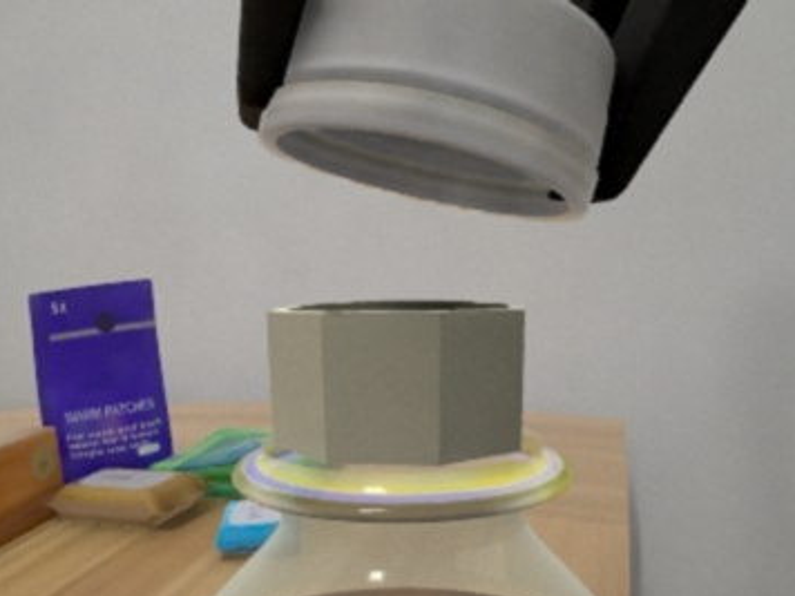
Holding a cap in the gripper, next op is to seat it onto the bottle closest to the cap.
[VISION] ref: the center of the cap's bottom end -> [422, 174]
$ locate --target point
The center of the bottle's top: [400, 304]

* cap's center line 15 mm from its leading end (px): [459, 30]
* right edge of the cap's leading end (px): [584, 217]
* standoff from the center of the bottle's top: 12.2 mm
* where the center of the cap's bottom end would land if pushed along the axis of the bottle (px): [423, 304]
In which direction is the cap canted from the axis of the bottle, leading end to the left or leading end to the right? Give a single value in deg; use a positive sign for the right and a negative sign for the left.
-14
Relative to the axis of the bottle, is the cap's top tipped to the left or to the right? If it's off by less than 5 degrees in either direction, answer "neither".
right
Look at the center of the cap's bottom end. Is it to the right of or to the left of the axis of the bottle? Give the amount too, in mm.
right, 2.1 mm
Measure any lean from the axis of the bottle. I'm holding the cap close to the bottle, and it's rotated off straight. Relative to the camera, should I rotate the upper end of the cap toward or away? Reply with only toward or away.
toward
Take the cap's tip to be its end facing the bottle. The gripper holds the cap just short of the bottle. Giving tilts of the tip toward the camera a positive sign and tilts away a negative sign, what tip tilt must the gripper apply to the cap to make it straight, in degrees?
-5°
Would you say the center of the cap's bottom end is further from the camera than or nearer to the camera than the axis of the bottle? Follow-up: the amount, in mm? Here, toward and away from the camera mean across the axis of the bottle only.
Can't tell exactly from this view: somewhere between 12.0 mm nearer and 6.0 mm further. A closer look or another angle would help.
